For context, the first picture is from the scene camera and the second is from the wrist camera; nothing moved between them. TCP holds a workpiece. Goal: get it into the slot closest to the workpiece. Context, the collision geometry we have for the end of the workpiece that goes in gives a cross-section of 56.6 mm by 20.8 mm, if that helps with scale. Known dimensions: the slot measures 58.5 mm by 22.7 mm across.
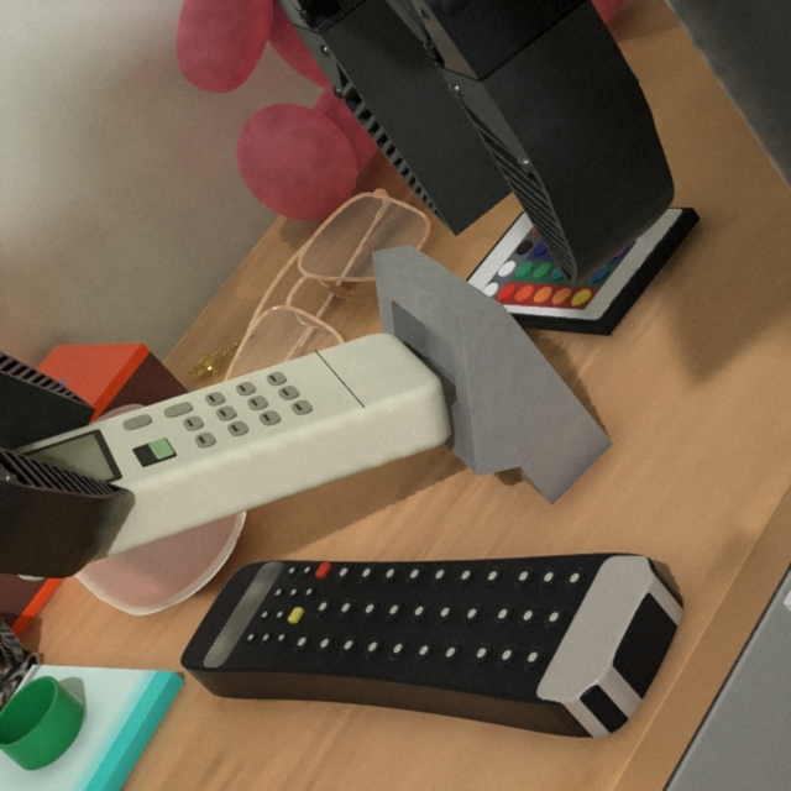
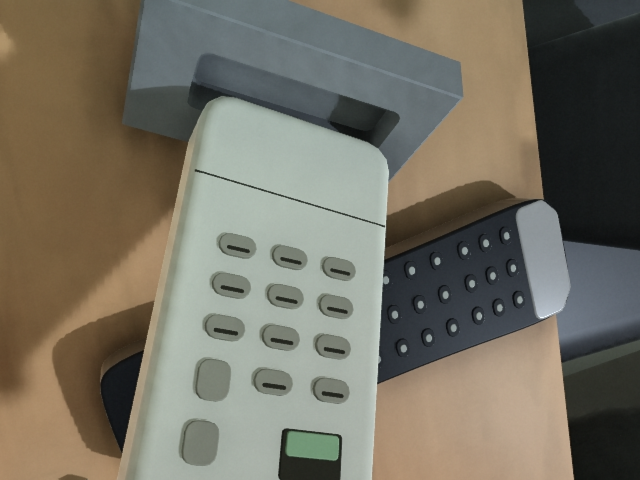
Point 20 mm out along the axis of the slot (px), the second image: (288, 166)
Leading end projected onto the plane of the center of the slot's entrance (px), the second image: (292, 129)
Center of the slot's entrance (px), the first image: (423, 353)
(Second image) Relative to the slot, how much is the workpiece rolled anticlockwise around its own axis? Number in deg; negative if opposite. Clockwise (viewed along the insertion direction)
-3
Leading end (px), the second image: (292, 134)
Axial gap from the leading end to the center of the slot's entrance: 1.7 mm
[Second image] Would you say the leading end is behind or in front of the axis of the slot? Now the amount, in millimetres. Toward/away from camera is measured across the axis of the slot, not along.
8.6 mm behind
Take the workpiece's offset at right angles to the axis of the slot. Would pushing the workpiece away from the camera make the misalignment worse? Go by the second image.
Yes
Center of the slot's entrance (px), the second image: (294, 110)
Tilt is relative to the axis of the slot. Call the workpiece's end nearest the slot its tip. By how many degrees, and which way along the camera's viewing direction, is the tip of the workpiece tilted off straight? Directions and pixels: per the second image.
6° toward the camera
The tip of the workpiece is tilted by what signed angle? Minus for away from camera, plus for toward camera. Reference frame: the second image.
+6°
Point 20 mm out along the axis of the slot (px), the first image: (364, 367)
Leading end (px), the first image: (423, 381)
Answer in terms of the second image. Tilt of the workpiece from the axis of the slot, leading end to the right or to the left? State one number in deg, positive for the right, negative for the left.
1
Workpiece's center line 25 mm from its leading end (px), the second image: (282, 209)
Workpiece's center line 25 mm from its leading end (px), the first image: (350, 405)
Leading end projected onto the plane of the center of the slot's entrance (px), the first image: (428, 380)
